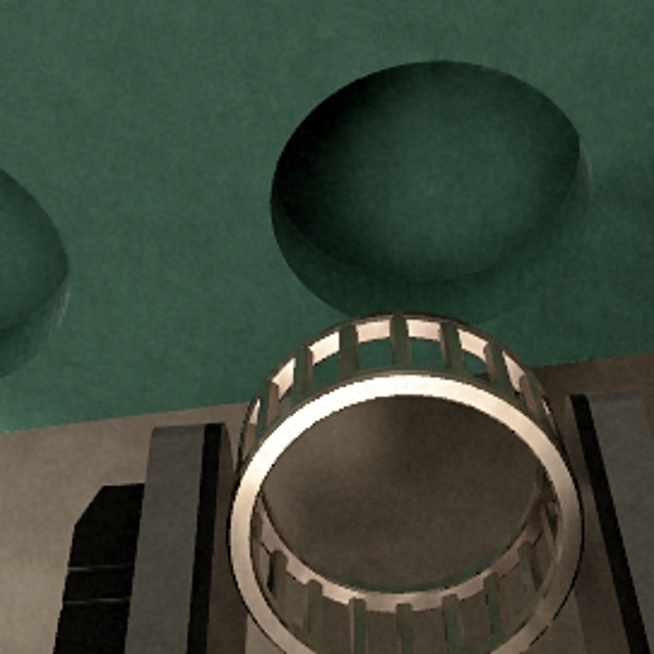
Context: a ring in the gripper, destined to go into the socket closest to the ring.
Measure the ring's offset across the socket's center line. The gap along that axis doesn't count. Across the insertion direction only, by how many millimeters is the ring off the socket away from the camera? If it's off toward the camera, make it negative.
+6.9 mm

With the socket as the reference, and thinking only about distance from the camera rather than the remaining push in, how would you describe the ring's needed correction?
Closer to the camera

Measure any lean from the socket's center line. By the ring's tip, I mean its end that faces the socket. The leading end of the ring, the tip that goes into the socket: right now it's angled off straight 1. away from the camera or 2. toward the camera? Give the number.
1

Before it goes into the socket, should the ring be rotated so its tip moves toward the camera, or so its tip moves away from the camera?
It should be rotated so its tip moves toward the camera.

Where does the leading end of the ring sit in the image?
(400, 461)

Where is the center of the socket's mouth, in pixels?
(432, 205)

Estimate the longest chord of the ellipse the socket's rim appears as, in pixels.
324 px

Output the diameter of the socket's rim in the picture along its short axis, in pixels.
268 px

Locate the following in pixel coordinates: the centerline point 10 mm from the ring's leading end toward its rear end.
(403, 503)

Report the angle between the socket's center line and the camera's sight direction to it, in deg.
34 deg

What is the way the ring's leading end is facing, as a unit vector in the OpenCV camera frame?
[-0.06, -0.34, 0.94]

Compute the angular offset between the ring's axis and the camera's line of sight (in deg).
24 deg

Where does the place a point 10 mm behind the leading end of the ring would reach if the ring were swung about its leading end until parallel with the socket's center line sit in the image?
(406, 531)

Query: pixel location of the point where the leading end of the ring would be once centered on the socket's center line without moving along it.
(460, 404)

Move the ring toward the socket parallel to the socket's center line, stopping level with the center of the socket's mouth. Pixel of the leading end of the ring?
(381, 258)
